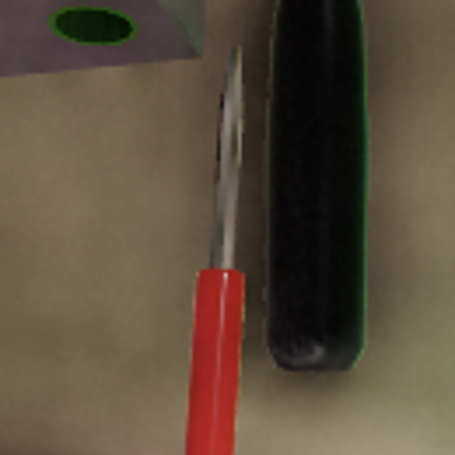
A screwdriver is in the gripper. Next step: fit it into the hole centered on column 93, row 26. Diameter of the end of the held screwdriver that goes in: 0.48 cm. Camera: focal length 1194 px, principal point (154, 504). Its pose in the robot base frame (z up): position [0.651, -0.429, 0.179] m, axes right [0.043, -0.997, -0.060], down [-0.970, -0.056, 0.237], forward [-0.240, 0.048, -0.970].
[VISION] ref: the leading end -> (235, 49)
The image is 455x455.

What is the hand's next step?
Shift the screwdriver 14 mm to the left and 3 mm nearer to the camera. Then slide it straight in.

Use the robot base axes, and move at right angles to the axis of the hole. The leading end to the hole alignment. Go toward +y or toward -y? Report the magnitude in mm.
13 mm +y

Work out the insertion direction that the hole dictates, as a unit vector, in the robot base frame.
[0.96, 0.00, -0.28]

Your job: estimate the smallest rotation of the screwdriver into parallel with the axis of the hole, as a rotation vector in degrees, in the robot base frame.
[0, -1, 0]

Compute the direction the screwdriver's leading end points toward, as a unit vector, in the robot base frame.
[0.96, -0.01, -0.29]

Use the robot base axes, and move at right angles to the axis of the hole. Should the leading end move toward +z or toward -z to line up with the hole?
+z

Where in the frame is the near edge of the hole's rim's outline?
(91, 8)

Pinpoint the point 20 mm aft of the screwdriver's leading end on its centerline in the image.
(222, 253)

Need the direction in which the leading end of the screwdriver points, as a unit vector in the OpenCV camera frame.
[0.07, -1.00, 0.05]

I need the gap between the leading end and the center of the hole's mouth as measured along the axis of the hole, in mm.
0

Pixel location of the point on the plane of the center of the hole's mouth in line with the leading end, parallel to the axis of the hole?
(235, 48)

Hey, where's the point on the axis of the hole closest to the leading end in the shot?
(93, 27)
